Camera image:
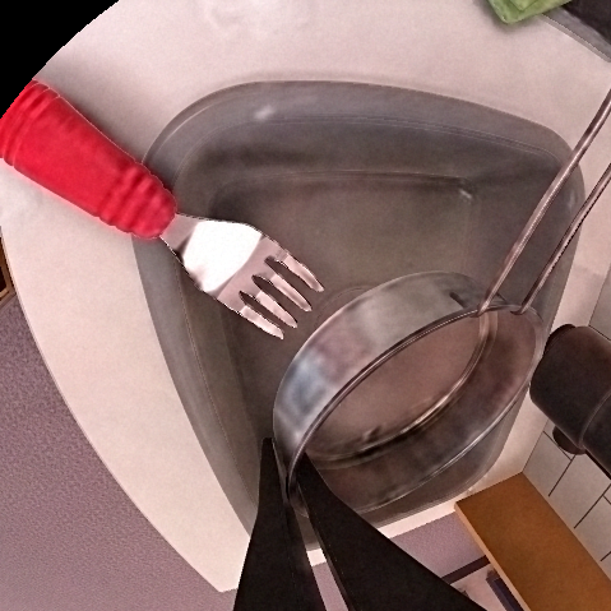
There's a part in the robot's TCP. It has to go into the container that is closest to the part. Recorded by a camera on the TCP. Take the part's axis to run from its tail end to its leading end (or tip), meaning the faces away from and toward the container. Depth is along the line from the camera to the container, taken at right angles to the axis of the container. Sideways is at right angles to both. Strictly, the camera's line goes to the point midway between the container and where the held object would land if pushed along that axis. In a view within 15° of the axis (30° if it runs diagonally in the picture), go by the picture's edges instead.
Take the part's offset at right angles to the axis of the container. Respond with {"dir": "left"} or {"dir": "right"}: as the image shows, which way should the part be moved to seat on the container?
{"dir": "right"}
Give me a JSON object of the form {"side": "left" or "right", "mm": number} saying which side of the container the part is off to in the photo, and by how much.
{"side": "left", "mm": 1}
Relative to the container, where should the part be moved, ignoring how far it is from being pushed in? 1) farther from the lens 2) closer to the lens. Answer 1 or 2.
1
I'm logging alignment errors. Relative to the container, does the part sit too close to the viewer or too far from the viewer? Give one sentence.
It sits too close to the viewer.
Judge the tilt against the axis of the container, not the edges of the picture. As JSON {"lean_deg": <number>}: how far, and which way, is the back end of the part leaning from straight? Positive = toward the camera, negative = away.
{"lean_deg": -13.5}
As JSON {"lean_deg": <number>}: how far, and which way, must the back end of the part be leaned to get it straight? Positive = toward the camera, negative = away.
{"lean_deg": 13.5}
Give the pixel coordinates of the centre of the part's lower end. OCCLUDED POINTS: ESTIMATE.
(391, 379)
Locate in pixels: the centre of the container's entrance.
(404, 393)
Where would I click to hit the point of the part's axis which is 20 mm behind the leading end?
(422, 420)
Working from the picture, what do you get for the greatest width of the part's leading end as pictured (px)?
249
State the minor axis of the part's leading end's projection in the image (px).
139
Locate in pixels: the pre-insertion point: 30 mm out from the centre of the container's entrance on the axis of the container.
(438, 438)
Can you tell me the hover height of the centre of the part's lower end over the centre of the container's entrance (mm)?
16
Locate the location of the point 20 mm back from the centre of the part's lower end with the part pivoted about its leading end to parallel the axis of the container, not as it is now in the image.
(417, 415)
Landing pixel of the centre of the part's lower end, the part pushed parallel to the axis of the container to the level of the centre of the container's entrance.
(374, 356)
